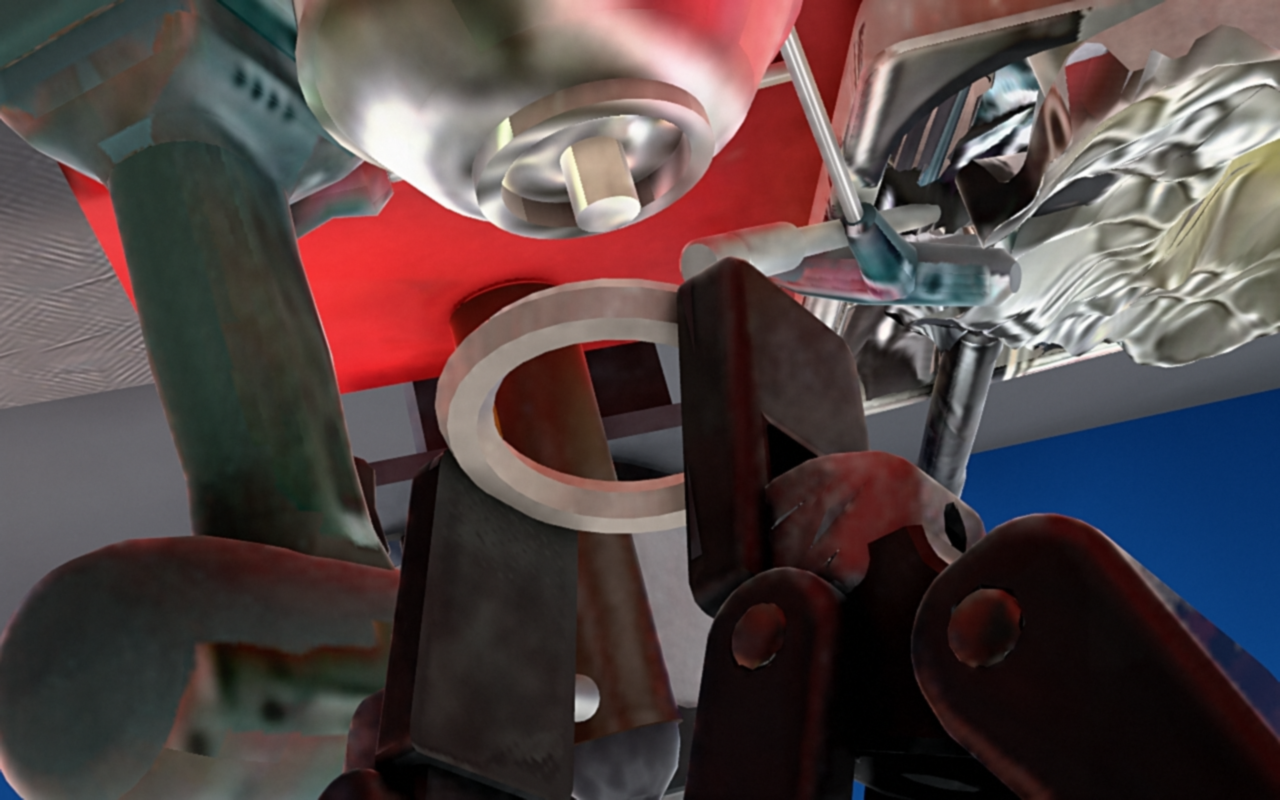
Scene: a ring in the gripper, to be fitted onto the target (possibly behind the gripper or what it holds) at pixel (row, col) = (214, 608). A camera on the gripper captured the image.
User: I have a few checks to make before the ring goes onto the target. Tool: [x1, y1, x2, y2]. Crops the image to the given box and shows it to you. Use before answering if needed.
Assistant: [360, 110, 860, 610]
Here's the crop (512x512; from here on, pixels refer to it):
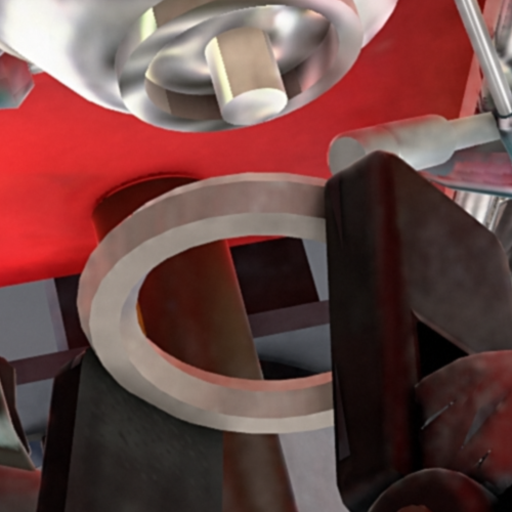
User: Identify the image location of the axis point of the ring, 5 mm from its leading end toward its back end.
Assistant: [266, 331]
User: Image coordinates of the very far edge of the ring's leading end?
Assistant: [285, 399]
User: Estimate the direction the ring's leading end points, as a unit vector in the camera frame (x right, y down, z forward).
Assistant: [0.00, -0.76, 0.64]
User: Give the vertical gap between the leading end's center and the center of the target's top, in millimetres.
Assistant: 23.6
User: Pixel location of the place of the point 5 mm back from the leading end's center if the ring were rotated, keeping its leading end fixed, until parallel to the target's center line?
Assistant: [278, 337]
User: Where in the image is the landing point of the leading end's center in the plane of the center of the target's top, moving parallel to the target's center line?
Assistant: [217, 114]
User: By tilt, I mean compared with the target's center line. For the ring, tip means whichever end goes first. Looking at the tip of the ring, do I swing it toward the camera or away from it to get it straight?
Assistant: Toward
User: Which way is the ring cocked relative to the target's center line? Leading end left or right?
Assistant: Right
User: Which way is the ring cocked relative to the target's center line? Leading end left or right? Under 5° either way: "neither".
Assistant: Right
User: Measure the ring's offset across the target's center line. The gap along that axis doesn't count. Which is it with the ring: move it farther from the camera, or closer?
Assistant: Move it farther from the camera, 0.6 mm.
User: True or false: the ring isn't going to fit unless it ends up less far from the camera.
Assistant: False
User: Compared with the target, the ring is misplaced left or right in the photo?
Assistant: Left
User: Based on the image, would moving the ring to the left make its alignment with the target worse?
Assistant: Yes
